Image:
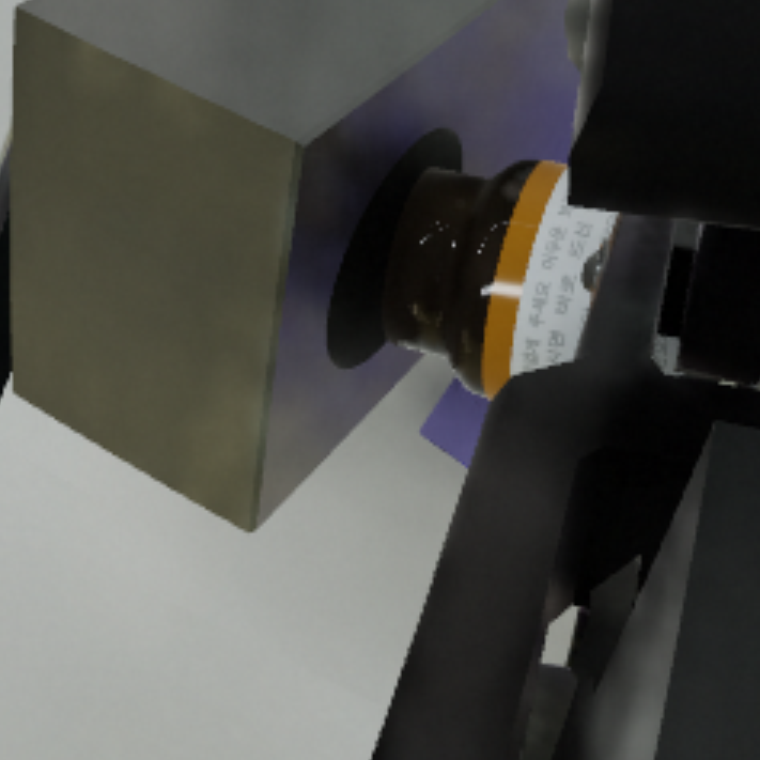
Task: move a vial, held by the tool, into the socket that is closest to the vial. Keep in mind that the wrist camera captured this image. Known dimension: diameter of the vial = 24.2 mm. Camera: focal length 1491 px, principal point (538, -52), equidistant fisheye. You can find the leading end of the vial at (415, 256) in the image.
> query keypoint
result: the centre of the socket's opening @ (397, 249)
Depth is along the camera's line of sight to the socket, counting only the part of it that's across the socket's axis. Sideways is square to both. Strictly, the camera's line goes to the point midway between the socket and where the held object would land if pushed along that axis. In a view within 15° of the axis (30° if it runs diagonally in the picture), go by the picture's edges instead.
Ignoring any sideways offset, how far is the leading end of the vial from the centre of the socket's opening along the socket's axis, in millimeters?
3 mm
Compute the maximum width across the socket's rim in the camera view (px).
263 px
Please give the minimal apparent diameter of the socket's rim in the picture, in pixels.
87 px
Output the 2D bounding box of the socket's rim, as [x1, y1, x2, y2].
[326, 127, 462, 368]
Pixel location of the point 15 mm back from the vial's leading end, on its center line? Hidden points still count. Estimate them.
(560, 289)
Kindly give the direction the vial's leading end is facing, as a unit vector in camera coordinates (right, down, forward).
[-0.96, -0.17, 0.22]
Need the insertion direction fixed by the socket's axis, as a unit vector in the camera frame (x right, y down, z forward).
[-0.89, -0.34, 0.32]
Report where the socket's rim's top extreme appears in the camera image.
(453, 130)
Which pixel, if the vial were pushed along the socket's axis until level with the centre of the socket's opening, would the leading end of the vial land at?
(390, 244)
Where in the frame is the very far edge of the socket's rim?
(434, 266)
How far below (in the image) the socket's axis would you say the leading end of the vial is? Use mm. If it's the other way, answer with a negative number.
0
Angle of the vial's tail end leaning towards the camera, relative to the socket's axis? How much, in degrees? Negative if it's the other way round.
-3
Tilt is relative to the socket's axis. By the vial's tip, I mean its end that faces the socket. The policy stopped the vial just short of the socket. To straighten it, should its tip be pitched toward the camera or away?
Its tip should be pitched away from the camera.
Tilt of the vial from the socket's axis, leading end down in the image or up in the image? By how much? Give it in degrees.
Down, 11 deg
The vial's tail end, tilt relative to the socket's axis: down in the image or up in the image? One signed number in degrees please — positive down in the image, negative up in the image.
-11
